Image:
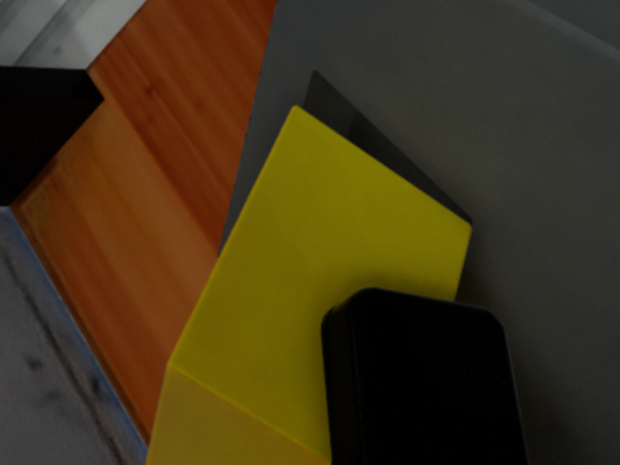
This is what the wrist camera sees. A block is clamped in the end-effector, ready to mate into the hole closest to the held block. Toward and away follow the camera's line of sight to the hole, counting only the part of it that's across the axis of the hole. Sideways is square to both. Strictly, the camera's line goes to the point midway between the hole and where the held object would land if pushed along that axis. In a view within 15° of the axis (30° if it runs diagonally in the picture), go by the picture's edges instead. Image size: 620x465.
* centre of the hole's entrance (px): [359, 235]
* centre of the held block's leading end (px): [350, 255]
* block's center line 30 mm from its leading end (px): [282, 443]
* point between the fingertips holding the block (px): [319, 364]
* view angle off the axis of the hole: 51 degrees
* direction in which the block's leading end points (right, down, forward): [0.25, -0.62, 0.75]
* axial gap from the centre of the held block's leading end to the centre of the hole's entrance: 5.8 mm
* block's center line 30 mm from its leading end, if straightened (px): [226, 415]
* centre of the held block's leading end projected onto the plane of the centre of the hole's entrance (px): [370, 230]

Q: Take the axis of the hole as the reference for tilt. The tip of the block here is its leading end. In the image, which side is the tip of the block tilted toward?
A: Left

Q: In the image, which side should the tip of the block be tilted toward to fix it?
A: Right

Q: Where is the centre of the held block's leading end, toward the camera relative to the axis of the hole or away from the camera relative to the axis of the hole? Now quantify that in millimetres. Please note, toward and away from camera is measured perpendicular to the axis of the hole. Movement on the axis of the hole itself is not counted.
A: toward, 2.4 mm

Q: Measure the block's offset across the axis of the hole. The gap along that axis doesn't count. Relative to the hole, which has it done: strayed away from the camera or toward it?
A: toward

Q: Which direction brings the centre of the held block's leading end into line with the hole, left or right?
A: left

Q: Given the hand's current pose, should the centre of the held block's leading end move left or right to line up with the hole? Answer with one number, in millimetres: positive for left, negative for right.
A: 0.8
